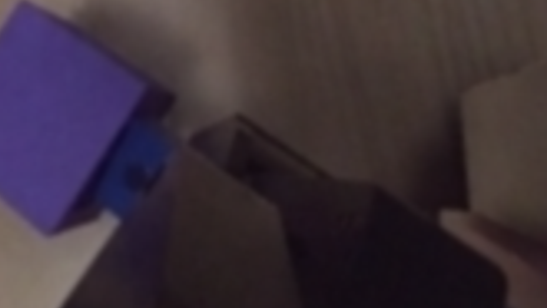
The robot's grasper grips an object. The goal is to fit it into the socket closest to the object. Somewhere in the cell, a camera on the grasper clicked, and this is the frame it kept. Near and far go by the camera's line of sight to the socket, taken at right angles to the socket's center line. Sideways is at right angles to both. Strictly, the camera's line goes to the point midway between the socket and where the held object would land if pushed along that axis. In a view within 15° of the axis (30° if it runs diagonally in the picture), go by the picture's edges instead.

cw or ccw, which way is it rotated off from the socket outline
ccw

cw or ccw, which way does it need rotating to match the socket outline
cw

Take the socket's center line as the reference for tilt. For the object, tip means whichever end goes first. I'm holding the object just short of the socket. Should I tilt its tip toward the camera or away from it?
Toward the camera.

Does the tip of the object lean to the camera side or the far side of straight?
It leans to the far side, by 14°.

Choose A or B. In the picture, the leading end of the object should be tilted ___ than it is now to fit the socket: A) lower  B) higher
A

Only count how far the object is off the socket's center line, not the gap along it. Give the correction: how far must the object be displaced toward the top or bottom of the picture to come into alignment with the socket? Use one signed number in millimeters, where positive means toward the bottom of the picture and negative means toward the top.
+3.7 mm
